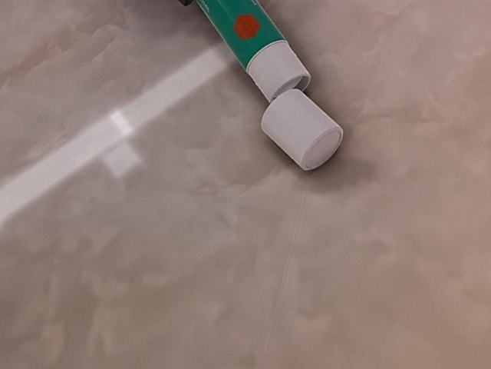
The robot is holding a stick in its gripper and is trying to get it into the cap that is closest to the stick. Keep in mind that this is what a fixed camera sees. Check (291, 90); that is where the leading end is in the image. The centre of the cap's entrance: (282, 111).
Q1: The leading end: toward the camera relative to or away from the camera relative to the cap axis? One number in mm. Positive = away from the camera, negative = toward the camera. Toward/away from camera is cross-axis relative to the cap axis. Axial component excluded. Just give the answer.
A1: 4.9
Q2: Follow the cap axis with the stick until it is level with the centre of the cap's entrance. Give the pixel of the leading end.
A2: (301, 99)
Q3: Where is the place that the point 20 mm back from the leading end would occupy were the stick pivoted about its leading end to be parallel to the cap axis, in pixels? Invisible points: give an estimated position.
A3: (257, 60)
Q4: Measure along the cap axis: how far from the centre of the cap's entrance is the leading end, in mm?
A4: 5.7 mm
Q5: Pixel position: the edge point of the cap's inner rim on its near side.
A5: (272, 102)
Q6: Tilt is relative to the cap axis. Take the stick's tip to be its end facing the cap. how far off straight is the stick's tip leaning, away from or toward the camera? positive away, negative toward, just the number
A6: +8°
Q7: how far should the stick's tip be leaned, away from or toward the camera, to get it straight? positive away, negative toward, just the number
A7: -8°
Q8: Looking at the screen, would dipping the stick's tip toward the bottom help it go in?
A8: No
